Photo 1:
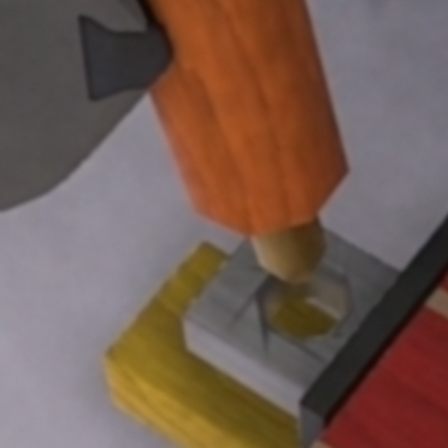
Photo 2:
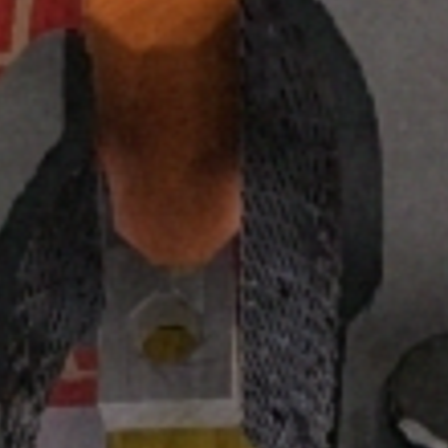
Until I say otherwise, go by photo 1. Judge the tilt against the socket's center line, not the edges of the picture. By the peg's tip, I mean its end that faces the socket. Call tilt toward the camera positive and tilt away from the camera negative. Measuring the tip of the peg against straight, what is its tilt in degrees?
+2°
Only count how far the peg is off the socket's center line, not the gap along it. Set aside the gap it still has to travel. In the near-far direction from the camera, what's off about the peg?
It's too near the camera.
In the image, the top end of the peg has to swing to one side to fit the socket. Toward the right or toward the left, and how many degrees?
Toward the right, 9°
